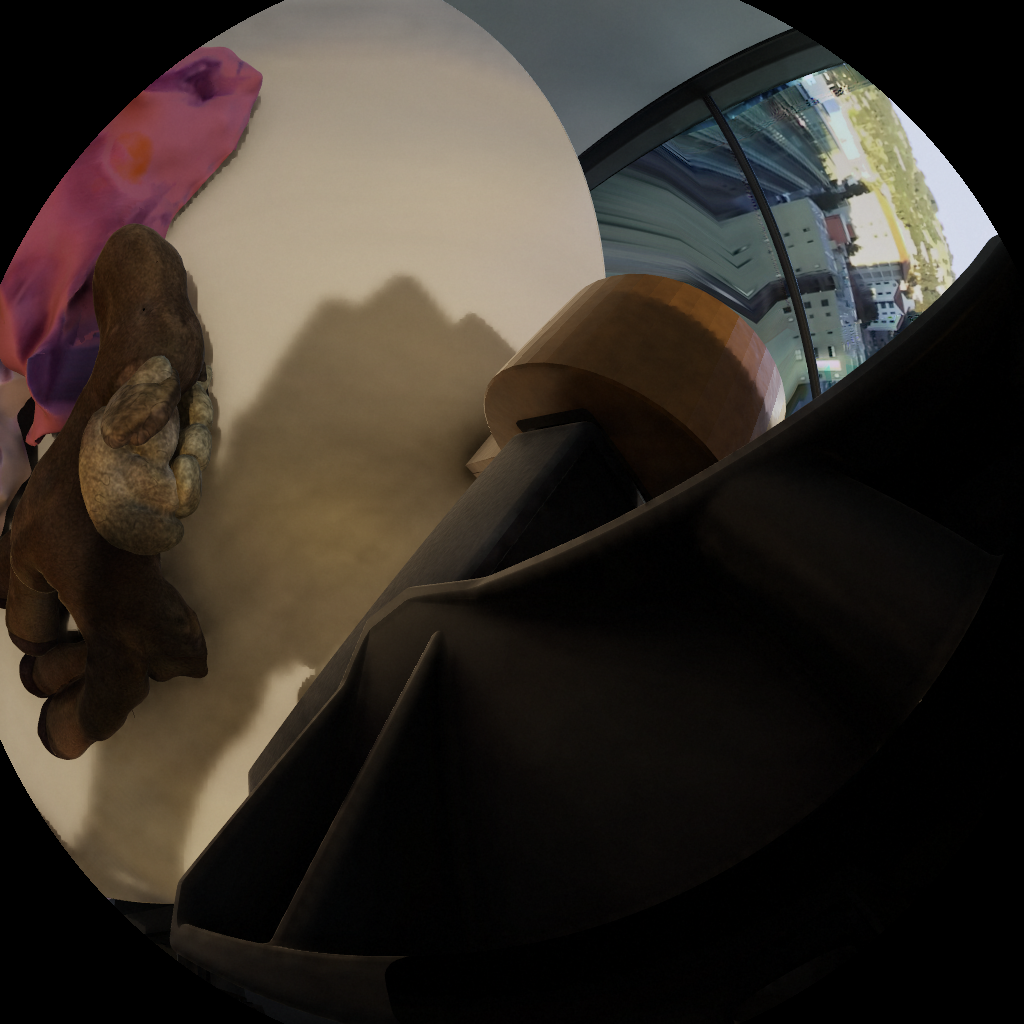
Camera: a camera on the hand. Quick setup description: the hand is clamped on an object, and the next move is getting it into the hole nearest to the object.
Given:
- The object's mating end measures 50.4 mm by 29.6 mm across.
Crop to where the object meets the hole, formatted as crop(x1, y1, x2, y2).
crop(460, 260, 760, 560)
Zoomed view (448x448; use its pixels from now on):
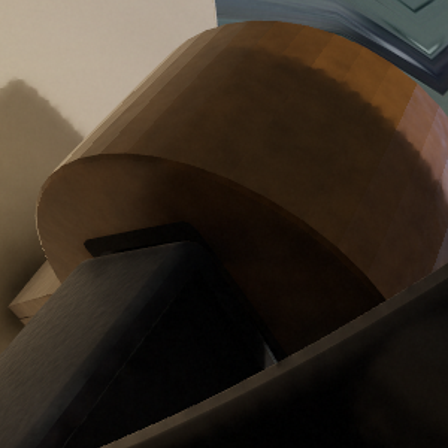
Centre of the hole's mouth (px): [212, 334]
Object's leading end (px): [209, 338]
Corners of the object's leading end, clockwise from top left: [94, 255], [202, 234], [317, 422], [212, 409]
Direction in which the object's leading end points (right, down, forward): [0.58, -0.74, 0.34]
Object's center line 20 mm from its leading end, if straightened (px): [153, 422]
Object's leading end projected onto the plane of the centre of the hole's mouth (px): [226, 312]
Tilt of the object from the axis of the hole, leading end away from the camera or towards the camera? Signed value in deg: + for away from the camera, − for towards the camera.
5
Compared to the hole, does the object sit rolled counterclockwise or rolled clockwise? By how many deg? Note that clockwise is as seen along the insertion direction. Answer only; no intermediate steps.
Clockwise, 1 degree
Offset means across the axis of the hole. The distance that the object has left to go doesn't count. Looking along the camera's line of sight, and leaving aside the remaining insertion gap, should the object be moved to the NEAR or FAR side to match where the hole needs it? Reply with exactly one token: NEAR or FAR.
FAR
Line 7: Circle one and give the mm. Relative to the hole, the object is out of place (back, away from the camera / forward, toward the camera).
Forward, toward the camera, 12 mm
